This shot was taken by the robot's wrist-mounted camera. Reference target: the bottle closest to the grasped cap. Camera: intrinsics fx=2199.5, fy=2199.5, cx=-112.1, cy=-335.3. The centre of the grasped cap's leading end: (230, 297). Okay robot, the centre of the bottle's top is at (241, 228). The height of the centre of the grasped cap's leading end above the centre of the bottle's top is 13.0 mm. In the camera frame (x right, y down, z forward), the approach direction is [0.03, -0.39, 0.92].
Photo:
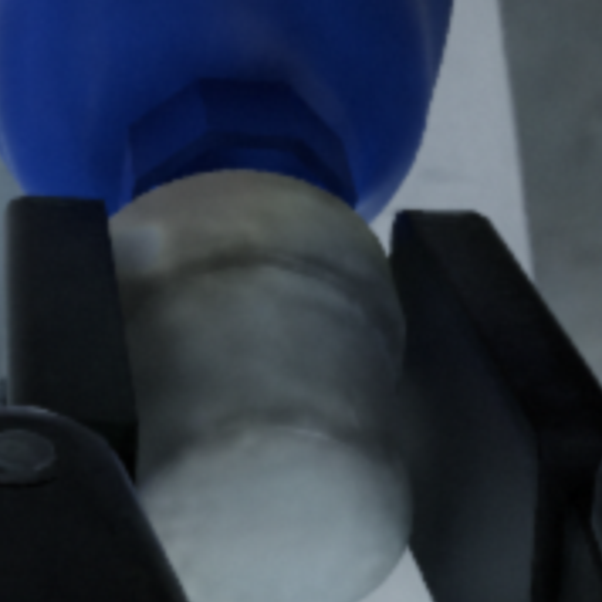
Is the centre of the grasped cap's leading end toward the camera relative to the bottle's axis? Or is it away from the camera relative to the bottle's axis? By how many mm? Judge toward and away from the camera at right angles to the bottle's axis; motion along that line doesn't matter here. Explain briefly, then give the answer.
Leading end at (230, 297), bottle at (241, 228)
Gap along the axis ≈ 13.0 mm
Pushed straight on, it lands at (212, 195)
Its miss has a component of 37.7 px toward the camera
Scale that way ≈ 9.94 px/mm
Offset = 37.7 / 9.94 = 3.8 mm
Final answer: 3.8 mm toward
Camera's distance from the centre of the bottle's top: 19.1 cm
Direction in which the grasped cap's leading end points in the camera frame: [0.03, -0.40, 0.92]
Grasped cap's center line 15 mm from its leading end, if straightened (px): (255, 435)
